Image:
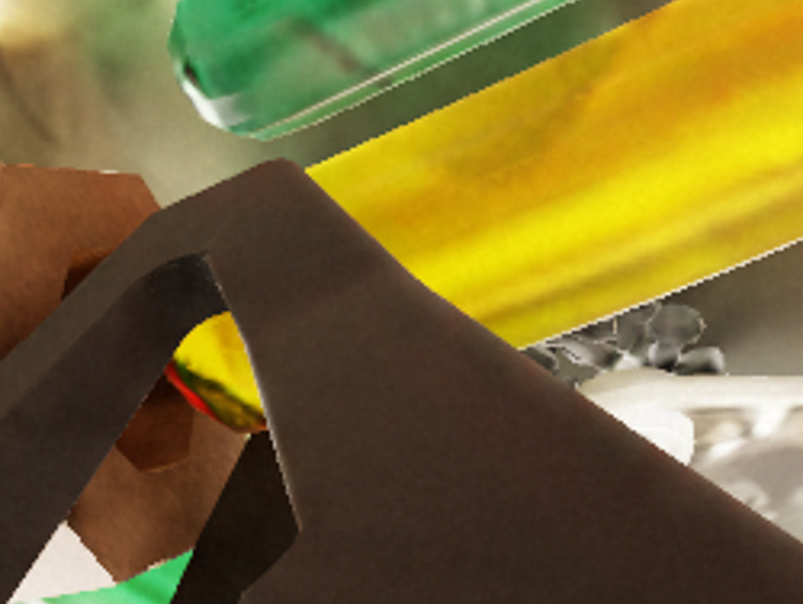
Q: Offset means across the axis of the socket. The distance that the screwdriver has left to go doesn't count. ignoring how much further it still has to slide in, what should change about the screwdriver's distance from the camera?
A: make it closer
